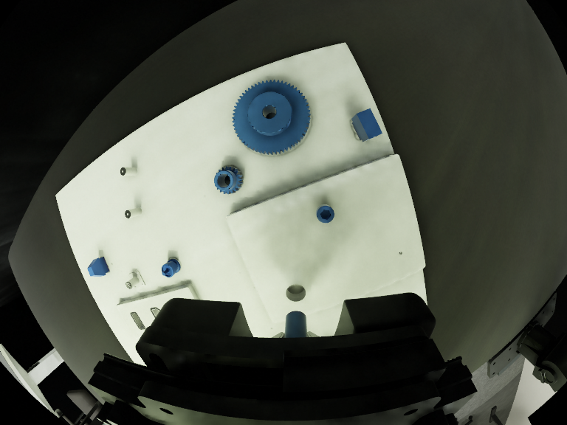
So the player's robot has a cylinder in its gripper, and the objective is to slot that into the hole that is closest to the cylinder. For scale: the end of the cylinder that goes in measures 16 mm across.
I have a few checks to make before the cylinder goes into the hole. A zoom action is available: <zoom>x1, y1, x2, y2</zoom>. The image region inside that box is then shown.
<zoom>250, 270, 350, 370</zoom>
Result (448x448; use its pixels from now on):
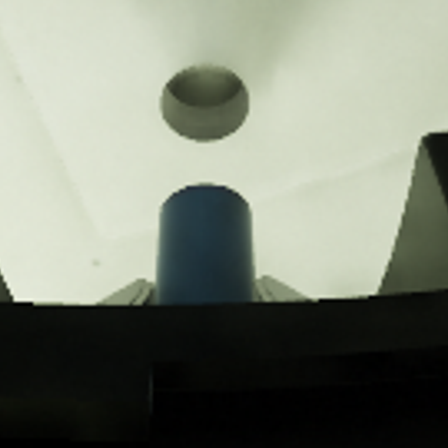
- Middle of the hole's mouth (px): [205, 104]
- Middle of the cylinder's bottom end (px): [205, 216]
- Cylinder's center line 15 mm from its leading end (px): [205, 275]
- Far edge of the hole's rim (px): [205, 142]
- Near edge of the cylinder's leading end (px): [205, 181]
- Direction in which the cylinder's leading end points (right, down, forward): [0.05, -0.26, 0.96]
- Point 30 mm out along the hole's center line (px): [205, 189]
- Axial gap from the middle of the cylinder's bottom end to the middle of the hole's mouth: 24.3 mm
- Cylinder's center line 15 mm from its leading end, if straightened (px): [205, 267]
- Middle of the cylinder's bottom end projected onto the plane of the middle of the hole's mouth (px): [204, 146]

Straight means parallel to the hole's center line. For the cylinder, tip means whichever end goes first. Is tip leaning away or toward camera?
toward

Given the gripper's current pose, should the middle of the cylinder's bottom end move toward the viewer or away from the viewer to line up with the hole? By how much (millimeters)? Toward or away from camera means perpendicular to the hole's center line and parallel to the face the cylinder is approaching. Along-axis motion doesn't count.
9.4 mm toward

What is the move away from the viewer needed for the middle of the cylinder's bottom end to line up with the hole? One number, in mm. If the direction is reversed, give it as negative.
-9.4
